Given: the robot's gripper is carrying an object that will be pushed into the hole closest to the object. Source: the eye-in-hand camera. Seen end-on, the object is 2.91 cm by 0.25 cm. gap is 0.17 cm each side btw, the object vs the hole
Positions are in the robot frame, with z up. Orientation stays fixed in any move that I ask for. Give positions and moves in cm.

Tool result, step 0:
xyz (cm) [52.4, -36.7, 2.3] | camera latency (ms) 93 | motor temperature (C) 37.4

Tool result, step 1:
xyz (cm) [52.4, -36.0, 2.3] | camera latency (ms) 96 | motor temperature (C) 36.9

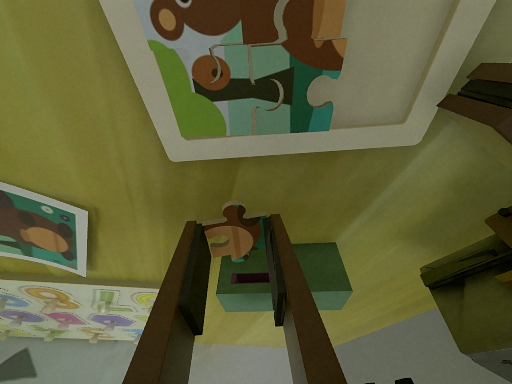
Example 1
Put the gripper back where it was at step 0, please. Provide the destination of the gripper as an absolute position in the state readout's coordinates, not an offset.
[52.4, -36.7, 2.3]
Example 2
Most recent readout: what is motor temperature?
36.9 C
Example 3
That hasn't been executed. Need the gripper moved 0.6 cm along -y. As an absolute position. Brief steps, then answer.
Now at [52.4, -36.0, 2.3]
Move by [0.0, -0.6, 0.0]
x: 52.4 + 0.0 = 52.4
y: -36.0 - 0.6 = -36.6
z: 2.3 + 0.0 = 2.3
Answer: [52.4, -36.6, 2.3]
